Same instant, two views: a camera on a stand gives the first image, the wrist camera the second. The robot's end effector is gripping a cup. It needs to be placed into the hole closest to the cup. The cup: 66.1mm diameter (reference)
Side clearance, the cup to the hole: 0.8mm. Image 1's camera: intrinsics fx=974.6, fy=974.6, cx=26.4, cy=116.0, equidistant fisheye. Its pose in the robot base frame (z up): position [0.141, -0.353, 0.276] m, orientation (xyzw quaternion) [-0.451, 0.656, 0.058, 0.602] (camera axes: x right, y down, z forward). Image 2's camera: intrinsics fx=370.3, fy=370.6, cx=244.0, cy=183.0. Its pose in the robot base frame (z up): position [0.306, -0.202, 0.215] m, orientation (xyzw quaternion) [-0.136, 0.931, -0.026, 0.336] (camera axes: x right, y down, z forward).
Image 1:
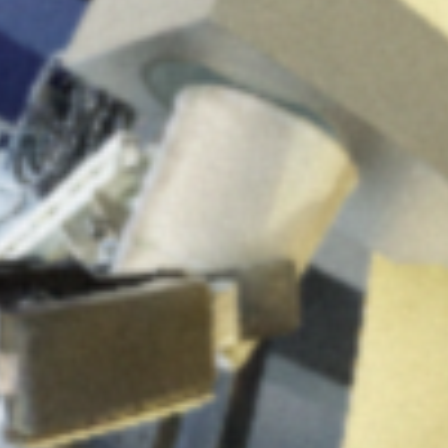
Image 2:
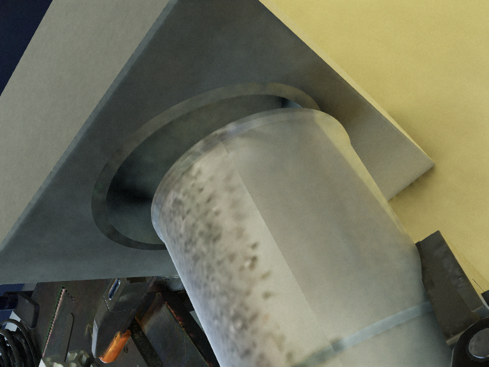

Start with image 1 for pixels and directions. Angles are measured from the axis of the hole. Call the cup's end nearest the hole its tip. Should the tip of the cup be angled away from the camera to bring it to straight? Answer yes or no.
no
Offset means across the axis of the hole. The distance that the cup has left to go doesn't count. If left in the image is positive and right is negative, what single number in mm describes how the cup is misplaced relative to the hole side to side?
-10.0 mm
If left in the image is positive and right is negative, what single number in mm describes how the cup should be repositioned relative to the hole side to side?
+10.0 mm
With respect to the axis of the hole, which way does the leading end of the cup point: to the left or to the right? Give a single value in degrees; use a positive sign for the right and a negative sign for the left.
4.6
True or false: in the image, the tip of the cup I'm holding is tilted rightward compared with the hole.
True
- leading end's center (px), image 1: (266, 141)
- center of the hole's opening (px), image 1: (244, 114)
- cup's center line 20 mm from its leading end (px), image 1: (240, 193)
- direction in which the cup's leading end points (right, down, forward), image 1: [0.49, -0.83, 0.27]
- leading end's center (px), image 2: (255, 190)
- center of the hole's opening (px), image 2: (219, 181)
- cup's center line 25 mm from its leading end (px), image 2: (291, 257)
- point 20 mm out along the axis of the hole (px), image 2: (248, 235)
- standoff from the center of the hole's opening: 5.7 mm
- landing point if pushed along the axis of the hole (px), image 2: (247, 176)
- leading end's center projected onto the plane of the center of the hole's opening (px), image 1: (272, 125)
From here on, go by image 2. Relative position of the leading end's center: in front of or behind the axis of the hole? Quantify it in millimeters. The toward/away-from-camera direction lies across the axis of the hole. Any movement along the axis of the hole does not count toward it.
5.5 mm behind
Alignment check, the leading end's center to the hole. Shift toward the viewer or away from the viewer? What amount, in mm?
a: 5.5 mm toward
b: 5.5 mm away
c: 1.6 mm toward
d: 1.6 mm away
a
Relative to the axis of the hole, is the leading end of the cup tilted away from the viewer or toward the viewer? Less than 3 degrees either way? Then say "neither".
away
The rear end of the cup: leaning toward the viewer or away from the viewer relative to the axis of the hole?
toward
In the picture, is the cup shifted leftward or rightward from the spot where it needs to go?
It's shifted rightward.
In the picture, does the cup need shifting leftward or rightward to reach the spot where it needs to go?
It needs shifting leftward.
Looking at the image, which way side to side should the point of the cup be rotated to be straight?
Left
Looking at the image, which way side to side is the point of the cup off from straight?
Right
